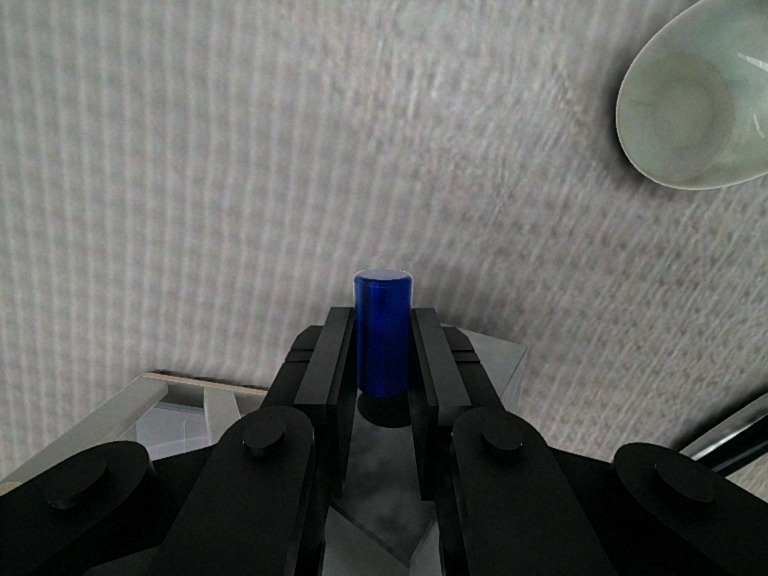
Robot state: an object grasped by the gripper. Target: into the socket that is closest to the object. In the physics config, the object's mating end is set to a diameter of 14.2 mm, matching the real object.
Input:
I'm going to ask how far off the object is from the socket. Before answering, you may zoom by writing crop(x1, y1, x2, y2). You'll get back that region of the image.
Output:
crop(250, 250, 490, 490)
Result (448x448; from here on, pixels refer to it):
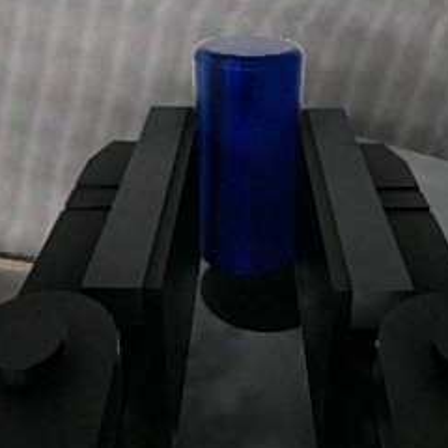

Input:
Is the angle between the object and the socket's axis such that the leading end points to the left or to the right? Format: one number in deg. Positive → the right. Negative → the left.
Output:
1

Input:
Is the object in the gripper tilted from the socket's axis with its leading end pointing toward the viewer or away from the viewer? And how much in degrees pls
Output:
toward, 1°
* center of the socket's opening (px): (264, 285)
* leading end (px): (245, 245)
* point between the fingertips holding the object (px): (248, 191)
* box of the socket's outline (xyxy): [199, 248, 328, 332]
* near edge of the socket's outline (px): (263, 332)
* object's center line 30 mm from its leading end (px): (248, 46)
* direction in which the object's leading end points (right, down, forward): [-0.01, 0.96, 0.27]
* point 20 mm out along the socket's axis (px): (269, 165)
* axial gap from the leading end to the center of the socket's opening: 7 mm
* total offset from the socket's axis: 3 mm
